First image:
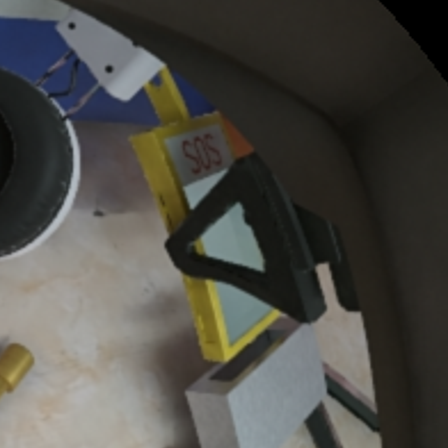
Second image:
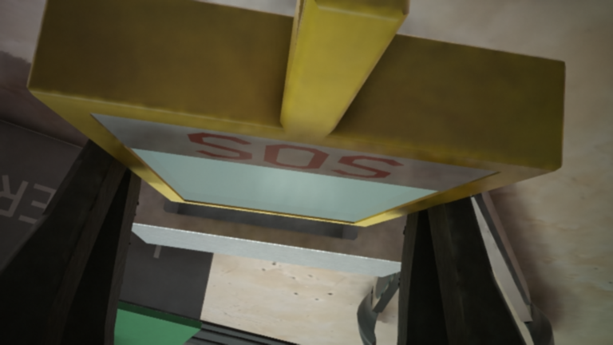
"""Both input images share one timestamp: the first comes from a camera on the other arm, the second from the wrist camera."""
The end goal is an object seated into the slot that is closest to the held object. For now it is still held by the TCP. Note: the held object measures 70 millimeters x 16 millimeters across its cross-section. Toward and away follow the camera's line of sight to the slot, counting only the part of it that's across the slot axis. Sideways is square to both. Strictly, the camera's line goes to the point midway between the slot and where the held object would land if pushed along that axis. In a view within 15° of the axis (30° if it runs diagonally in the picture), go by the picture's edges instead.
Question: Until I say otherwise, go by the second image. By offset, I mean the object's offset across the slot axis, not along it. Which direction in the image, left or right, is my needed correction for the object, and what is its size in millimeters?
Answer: Left, 2.4 mm

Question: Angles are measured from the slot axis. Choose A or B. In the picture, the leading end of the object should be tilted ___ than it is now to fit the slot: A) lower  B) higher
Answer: A

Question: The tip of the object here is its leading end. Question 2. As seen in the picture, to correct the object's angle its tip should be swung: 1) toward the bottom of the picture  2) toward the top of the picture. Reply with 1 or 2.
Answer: 1

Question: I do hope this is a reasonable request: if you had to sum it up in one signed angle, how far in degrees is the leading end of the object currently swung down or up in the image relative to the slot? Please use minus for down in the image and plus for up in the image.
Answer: +6°

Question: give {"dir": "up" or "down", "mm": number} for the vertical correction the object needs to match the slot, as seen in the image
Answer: {"dir": "down", "mm": 2.1}

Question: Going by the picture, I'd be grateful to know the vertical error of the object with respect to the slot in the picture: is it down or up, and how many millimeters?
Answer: Up, 2.1 mm
